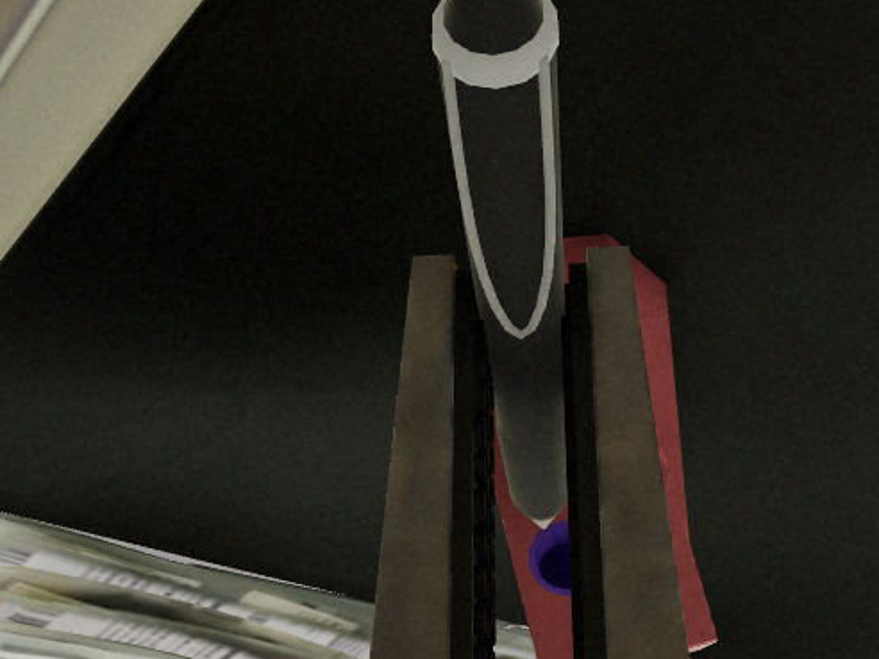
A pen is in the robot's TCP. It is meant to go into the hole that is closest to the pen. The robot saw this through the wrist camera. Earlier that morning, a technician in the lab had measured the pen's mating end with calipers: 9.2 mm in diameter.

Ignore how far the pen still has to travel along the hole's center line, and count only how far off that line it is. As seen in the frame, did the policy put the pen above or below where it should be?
Above

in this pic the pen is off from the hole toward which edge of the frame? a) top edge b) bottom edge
a

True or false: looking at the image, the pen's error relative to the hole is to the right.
False

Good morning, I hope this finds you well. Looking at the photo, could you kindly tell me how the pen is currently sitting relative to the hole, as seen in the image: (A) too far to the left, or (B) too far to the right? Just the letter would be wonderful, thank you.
A

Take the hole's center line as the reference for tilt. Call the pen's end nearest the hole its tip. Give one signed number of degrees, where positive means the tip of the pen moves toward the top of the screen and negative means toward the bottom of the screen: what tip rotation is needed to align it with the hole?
9

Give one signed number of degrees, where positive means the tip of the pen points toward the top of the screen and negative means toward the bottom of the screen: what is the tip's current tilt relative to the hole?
-9

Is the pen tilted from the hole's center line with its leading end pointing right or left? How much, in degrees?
0°

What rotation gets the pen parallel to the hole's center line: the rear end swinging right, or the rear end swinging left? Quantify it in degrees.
0°

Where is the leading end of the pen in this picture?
[543, 526]

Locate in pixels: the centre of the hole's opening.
[565, 557]

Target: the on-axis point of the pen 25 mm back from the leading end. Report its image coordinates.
[538, 477]

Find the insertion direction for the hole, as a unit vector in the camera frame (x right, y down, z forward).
[0.05, 0.29, 0.96]

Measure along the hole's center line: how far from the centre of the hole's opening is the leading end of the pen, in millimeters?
Hard to tell from nearly end-on: roughly 0 to 17 mm. A look from the side would help.

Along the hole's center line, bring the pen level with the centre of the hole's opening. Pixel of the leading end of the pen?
[544, 532]

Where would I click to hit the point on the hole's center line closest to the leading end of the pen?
[565, 552]
